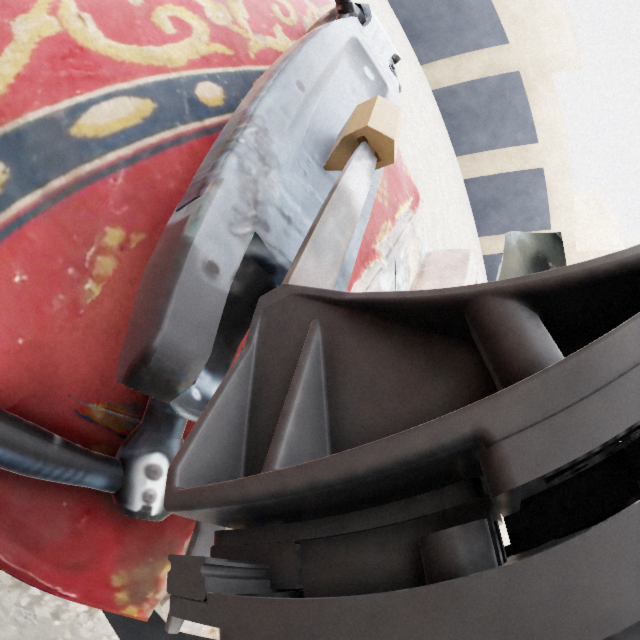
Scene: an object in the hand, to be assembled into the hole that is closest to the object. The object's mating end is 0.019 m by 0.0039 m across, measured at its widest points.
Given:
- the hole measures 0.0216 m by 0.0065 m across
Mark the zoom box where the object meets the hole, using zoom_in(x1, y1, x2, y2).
zoom_in(300, 100, 440, 240)
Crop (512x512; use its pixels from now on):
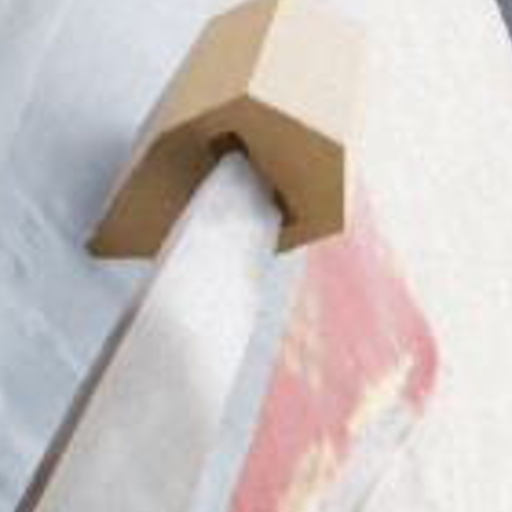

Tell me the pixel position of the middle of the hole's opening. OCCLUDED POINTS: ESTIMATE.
(253, 182)

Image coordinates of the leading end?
(255, 184)

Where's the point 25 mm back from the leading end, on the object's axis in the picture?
(222, 254)

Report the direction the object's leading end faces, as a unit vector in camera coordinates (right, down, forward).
[0.31, -0.81, 0.49]

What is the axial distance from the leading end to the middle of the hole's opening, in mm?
0.9

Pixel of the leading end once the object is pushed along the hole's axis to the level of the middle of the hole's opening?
(256, 182)

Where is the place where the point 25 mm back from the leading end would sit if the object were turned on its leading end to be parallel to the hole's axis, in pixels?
(229, 269)

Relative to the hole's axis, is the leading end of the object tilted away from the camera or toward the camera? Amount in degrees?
5.5 degrees away

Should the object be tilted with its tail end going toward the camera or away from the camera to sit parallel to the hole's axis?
away

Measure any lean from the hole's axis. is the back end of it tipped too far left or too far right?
left
